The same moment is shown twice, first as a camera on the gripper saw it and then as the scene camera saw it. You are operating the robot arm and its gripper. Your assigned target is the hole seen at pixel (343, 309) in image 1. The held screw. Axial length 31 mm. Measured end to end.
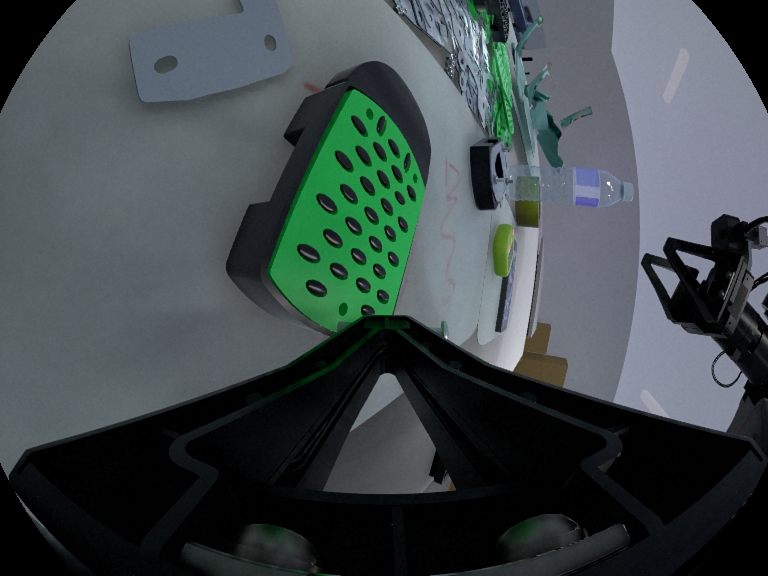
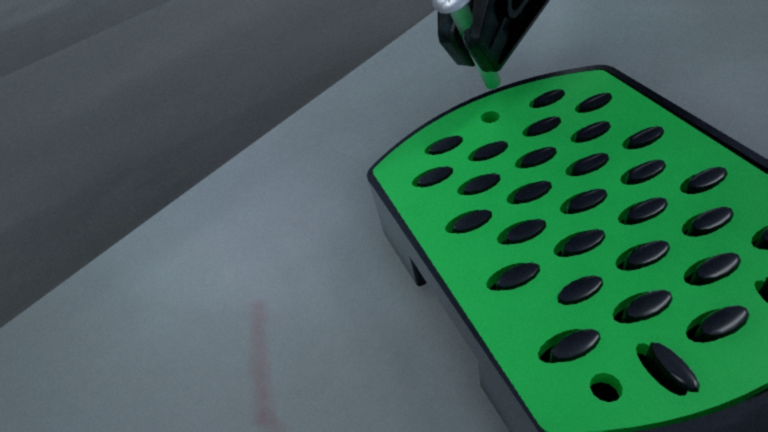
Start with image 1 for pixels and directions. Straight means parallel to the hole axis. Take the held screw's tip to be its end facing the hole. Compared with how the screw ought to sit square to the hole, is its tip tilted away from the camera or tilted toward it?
Toward it
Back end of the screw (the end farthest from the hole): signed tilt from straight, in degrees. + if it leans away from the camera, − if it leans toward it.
23°
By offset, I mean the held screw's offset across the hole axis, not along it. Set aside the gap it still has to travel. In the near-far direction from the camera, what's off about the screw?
It's too near the camera.
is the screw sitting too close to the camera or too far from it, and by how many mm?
too close to the camera, 5.1 mm
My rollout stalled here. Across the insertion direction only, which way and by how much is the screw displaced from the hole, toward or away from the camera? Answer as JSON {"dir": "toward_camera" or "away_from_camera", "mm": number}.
{"dir": "toward_camera", "mm": 5.1}
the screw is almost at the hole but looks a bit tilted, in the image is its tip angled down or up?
its tip is angled down.
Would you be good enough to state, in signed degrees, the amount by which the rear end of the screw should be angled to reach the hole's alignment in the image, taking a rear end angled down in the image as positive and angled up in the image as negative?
+9°
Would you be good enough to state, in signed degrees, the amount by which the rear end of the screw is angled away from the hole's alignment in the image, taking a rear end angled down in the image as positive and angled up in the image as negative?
-9°
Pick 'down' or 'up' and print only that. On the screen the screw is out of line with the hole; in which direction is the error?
down
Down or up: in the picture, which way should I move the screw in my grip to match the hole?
up
